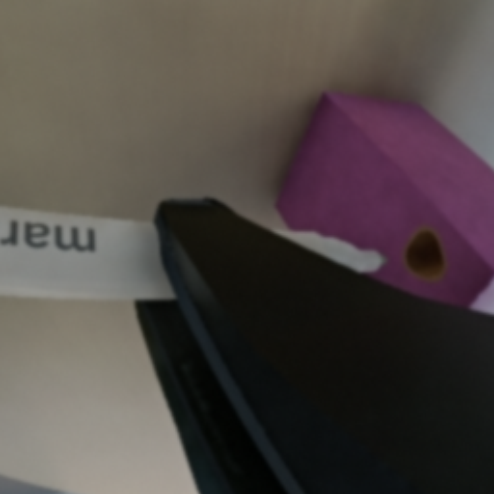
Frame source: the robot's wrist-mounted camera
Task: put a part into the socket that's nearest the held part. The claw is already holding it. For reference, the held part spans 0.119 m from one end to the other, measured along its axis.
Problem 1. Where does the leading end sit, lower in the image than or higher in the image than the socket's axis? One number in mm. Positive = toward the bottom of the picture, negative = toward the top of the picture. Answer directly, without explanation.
-1

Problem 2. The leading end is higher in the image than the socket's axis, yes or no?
yes

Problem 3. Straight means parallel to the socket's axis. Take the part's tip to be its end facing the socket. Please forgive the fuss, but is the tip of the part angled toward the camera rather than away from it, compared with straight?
No

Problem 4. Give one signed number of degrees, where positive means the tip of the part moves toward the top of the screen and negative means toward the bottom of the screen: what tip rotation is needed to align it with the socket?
6
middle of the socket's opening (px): (424, 255)
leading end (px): (385, 259)
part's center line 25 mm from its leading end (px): (311, 263)
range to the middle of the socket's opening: 12.0 cm
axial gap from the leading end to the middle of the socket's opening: 14 mm
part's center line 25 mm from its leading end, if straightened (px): (303, 276)
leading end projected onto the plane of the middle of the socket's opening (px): (421, 251)
